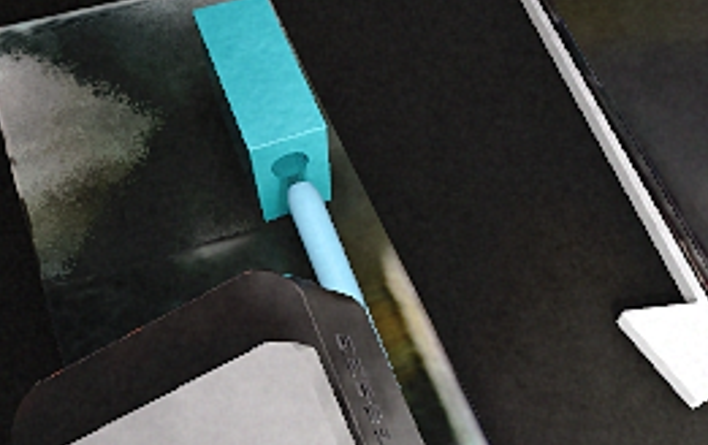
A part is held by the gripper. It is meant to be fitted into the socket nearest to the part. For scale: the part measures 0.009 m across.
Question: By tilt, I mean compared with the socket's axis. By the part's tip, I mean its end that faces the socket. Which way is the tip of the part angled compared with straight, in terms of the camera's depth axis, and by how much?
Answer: Toward the camera, 7°
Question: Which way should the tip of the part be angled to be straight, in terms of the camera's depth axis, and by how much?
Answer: Away from the camera, 7°
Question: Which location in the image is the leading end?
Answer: (299, 188)
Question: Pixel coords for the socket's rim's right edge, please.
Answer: (308, 157)
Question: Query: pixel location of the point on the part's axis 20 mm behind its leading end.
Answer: (325, 252)
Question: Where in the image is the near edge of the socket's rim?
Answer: (285, 154)
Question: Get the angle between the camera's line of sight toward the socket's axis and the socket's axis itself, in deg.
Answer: 56
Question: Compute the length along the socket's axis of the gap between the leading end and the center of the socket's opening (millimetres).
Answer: 6.6
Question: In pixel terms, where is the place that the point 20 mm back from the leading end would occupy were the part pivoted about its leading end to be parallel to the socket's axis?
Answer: (325, 249)
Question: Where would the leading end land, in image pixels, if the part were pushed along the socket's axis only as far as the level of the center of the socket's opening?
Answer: (291, 169)
